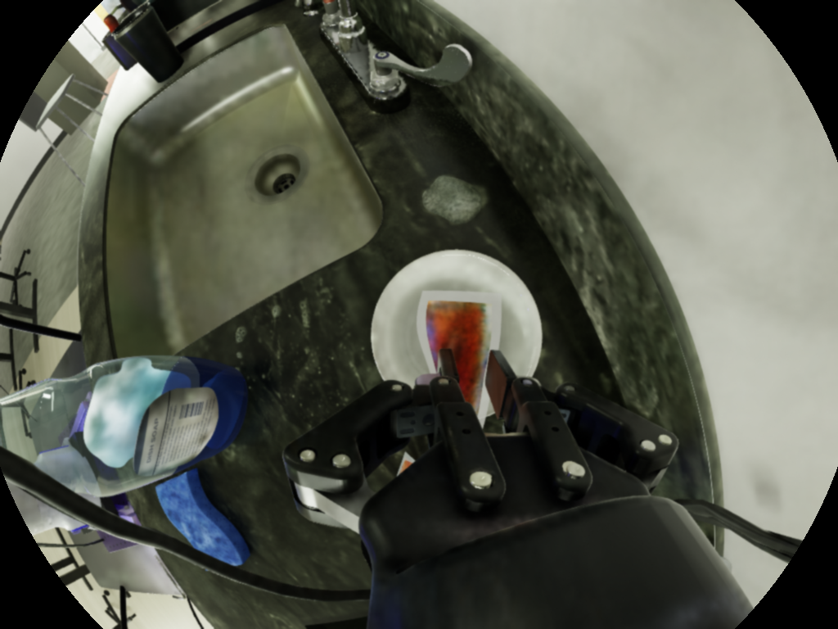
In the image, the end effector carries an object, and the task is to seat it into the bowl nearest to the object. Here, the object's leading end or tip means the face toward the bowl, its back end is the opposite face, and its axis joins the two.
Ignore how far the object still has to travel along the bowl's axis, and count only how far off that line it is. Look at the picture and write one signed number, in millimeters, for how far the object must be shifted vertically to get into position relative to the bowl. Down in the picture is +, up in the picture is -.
-24 mm
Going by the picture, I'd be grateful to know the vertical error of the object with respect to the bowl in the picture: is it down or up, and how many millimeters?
Down, 24 mm
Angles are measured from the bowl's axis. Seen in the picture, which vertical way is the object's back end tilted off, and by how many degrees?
Down, 17°
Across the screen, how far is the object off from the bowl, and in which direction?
8 mm to the left
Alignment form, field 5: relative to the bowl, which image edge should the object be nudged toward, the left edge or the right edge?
Right edge
